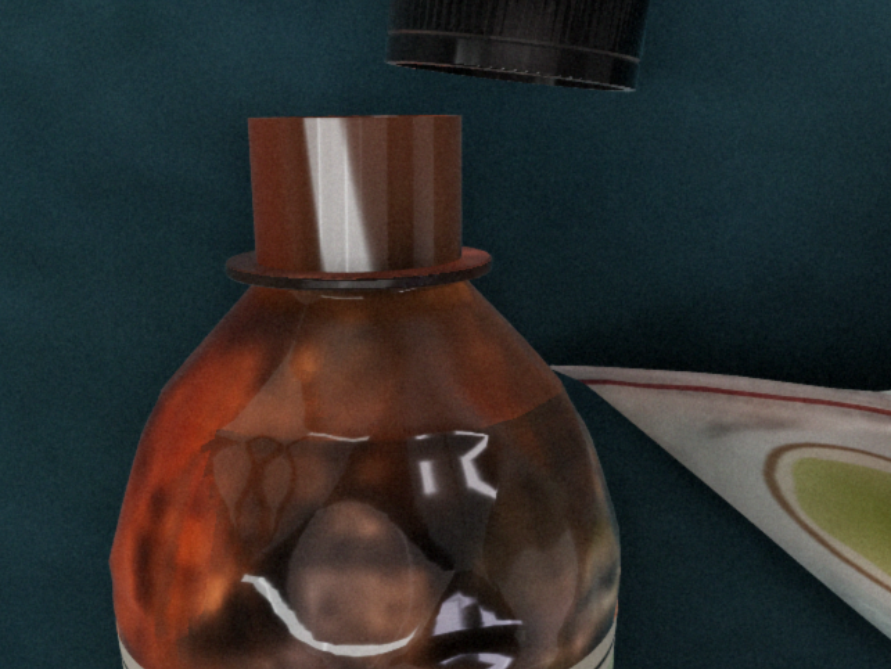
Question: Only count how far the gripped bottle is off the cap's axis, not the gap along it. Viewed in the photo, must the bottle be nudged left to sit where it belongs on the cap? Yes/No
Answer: No
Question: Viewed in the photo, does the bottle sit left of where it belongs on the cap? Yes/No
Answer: Yes
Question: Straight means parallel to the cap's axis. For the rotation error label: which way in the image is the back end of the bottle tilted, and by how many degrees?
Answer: Right, 7°
